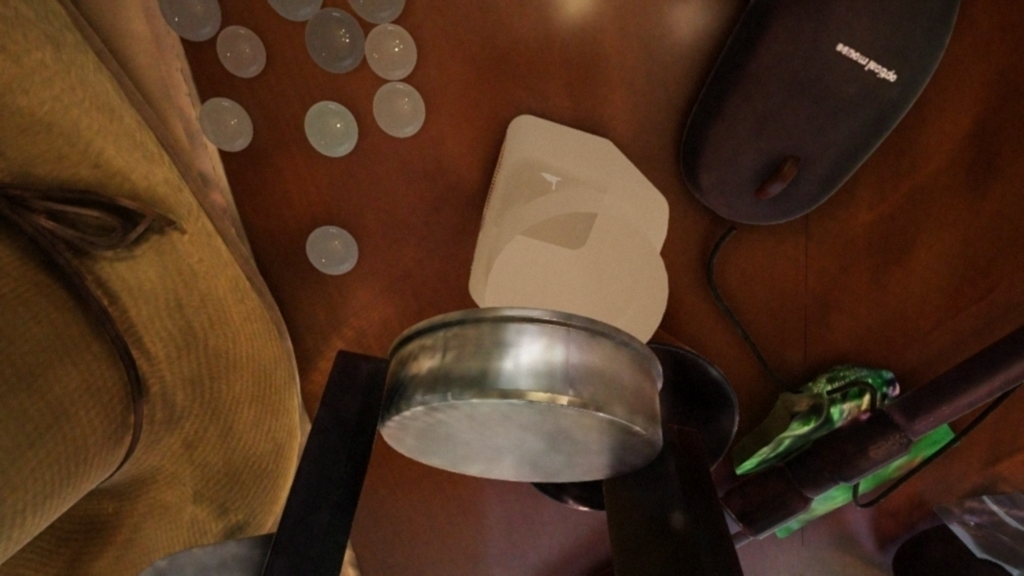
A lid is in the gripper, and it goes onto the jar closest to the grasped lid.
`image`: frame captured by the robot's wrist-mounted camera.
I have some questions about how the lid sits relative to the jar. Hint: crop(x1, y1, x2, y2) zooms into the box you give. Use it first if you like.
crop(350, 80, 830, 560)
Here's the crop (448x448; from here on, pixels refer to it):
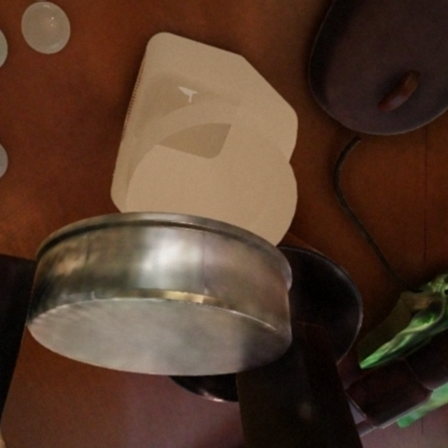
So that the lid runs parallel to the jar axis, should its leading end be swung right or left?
left
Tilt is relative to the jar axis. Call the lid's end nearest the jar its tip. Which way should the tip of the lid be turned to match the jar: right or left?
Left
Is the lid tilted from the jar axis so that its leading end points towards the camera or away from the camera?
towards
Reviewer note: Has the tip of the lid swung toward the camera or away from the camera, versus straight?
The tip has swung 30° toward the camera.
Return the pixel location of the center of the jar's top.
(210, 205)
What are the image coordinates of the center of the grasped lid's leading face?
(161, 275)
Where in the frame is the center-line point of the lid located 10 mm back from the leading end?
(157, 332)
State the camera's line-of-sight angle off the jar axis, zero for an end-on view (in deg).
28°
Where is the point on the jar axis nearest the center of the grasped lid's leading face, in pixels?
(225, 273)
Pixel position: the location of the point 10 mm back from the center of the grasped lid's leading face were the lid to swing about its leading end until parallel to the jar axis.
(161, 314)
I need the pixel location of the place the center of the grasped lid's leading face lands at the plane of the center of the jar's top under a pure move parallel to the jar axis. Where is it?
(160, 207)
